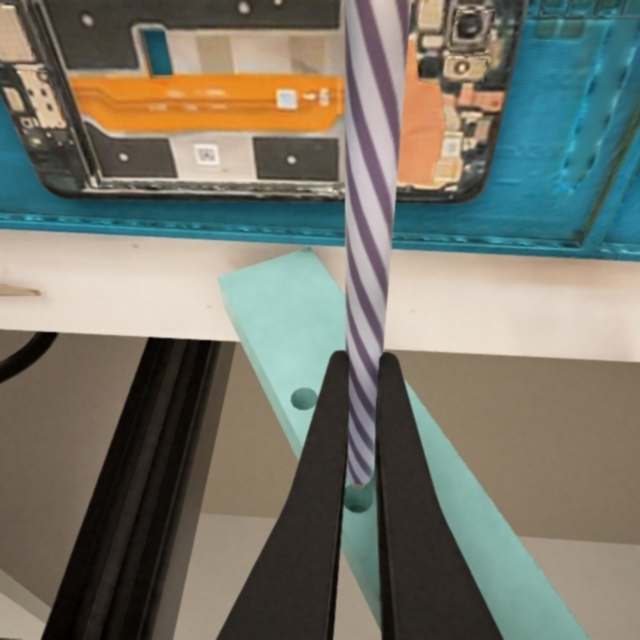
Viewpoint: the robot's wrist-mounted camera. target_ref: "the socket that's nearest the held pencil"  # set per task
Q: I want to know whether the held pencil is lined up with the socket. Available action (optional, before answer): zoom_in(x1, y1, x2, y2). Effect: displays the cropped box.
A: zoom_in(270, 410, 390, 530)
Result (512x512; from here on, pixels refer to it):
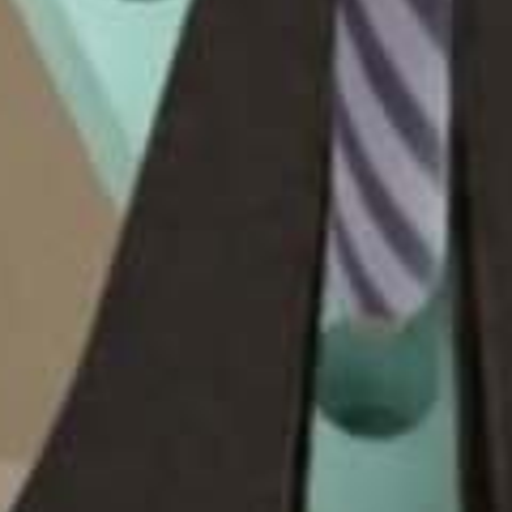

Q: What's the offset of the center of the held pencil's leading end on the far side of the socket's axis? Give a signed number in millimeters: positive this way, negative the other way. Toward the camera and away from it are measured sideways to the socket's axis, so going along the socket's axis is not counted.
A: 1.9

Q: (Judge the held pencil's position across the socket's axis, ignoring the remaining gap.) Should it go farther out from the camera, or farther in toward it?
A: Farther in toward the camera, 1.9 mm.

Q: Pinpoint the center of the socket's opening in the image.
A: (373, 374)

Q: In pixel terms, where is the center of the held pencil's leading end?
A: (376, 321)

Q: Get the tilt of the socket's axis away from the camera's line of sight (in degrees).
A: 24 deg

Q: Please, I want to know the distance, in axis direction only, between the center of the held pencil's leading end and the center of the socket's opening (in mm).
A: 4.0 mm

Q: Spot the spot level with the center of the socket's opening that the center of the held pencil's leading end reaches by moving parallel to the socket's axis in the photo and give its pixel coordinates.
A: (375, 347)

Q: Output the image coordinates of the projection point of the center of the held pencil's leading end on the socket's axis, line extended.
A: (374, 348)
